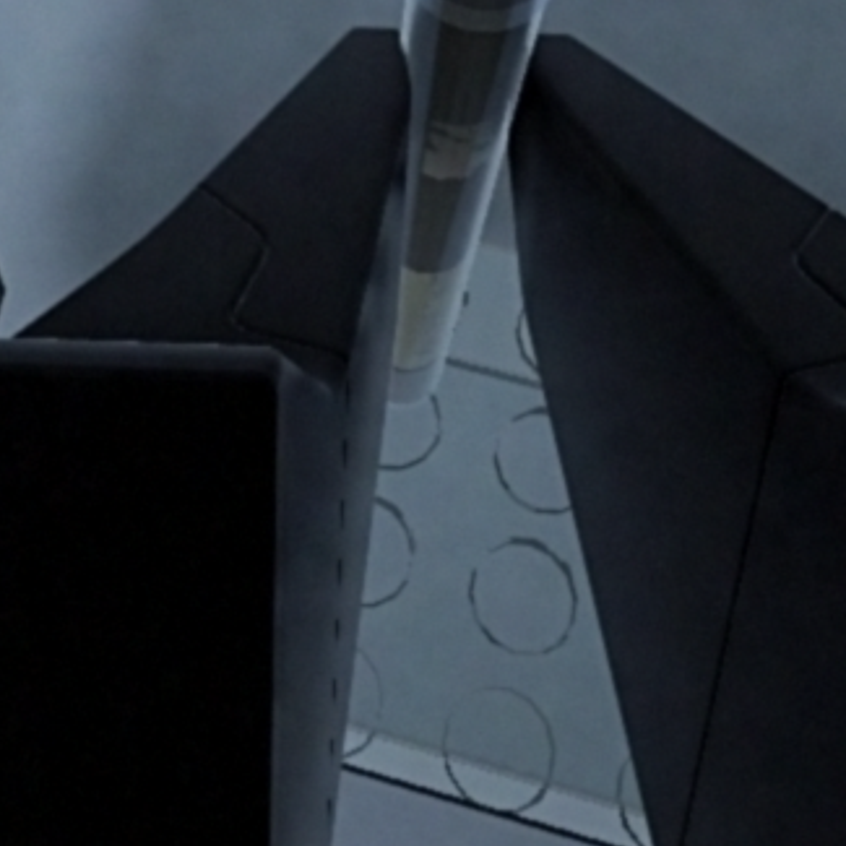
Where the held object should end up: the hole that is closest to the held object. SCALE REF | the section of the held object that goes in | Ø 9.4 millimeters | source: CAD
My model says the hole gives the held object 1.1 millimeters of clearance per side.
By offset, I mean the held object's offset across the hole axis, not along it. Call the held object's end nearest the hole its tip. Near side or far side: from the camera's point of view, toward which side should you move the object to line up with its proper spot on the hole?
Near side
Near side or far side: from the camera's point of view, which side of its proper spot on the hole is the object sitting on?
Far side
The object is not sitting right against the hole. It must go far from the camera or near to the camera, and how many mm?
Near to the camera, by 4.9 mm.
